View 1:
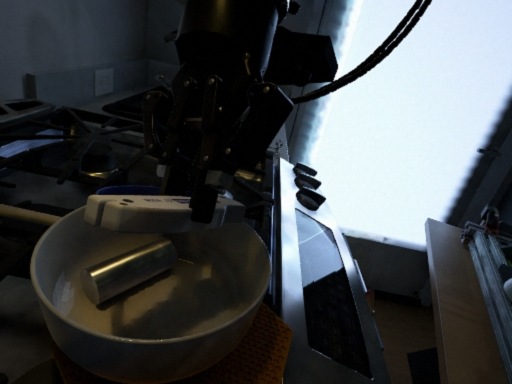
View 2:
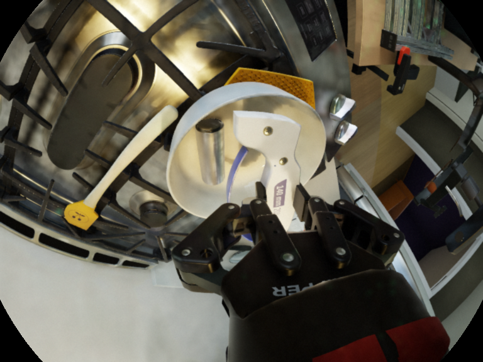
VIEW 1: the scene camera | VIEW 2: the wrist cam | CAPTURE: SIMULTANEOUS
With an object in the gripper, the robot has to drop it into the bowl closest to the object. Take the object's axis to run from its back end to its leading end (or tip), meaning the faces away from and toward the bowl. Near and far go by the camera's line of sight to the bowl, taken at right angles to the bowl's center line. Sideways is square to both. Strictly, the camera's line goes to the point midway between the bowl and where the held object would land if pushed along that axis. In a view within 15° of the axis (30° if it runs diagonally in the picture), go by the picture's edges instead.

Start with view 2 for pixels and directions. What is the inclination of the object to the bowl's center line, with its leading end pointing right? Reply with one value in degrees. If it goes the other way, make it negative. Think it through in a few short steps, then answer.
Leading end at x=260, y=186
10 mm back along its center line: x=262, y=192
If it were straight, that would be at x=264, y=194
The difference has a component of 0.2 px left
At about 1.12 px/mm, that's 0.2 / 1.12 = 0.2 mm
Its back end leans asin(0.2 / 10) = 1° that way, so its leading end points right
=> 1

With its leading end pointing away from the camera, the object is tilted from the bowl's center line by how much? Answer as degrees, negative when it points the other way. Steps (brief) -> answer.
Leading end at x=260, y=186
10 mm back along its center line: x=262, y=192
If it were straight, that would be at x=264, y=194
The difference has a component of 1.8 px towards the camera
At about 0.59 px/mm, that's 1.8 / 0.59 = 3.1 mm
Its back end leans asin(3.1 / 10) = 18° that way, so its leading end points away from the camera
=> 18

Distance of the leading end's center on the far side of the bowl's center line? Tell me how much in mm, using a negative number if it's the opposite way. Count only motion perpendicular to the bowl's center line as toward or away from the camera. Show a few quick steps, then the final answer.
View 2: leading end at x=260, y=186, bowl at x=254, y=173
View 1: leading end at x=171, y=217, bowl at x=164, y=247
Let g be the gap along the axis, d the offset away from view 2's camera, and s the offset to the right in view 2
s ≈ -0.7 mm
In view 2 it looks 12.7 mm out along the axis: 0.78 g + 0.62 d = 12.7
In view 1 it looks 23.3 mm out along the axis: 0.8 g - 0.54 d - 0.27 s = 23.3
Solving: g = 23.1 mm, d = -8.6 mm
=> -8.6
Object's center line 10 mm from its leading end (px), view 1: x=174, y=205
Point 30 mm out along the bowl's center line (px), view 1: x=167, y=215
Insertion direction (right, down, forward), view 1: [-0.20, 0.88, 0.42]
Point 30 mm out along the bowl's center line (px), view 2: x=265, y=196
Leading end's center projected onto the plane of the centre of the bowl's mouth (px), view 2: x=251, y=169
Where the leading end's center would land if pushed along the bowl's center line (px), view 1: x=168, y=241

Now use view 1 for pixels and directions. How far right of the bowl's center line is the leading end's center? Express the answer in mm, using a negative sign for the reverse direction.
3.2

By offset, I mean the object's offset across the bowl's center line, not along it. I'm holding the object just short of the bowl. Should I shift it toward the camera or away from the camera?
I should shift it toward the camera.

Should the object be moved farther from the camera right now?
No
